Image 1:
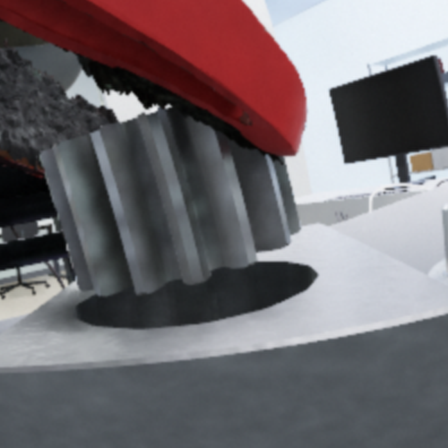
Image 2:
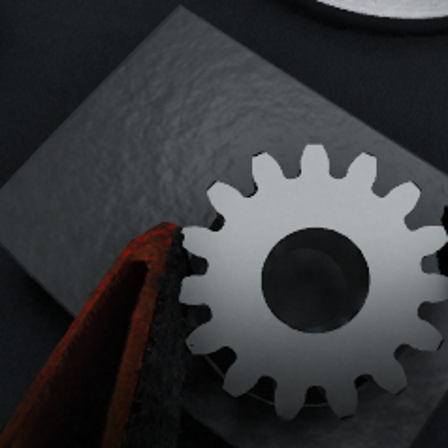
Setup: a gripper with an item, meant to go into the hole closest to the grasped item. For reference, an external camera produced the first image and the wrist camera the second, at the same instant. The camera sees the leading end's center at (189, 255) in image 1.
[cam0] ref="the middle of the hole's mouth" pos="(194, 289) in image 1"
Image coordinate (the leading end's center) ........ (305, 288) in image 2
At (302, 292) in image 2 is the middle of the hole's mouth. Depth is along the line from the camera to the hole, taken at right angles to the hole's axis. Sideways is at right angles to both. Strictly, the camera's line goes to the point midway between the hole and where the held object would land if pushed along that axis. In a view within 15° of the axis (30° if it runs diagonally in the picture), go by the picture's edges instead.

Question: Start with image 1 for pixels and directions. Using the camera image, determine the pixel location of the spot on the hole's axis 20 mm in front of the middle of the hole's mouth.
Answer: (177, 181)
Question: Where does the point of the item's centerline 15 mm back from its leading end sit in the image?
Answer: (167, 175)
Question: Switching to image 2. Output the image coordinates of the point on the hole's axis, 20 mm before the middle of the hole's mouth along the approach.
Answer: (309, 274)
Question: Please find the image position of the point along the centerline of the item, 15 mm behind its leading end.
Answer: (310, 284)
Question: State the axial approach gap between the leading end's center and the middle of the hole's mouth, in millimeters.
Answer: 7
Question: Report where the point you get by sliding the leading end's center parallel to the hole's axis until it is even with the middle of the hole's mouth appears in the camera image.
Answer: (303, 293)
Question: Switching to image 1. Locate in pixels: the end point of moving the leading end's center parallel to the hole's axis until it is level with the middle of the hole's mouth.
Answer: (194, 290)
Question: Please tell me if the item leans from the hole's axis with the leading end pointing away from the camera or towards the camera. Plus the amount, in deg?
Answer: 3.6° away
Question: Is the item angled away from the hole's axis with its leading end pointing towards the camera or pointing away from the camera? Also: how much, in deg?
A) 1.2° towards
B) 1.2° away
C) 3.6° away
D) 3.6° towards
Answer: C
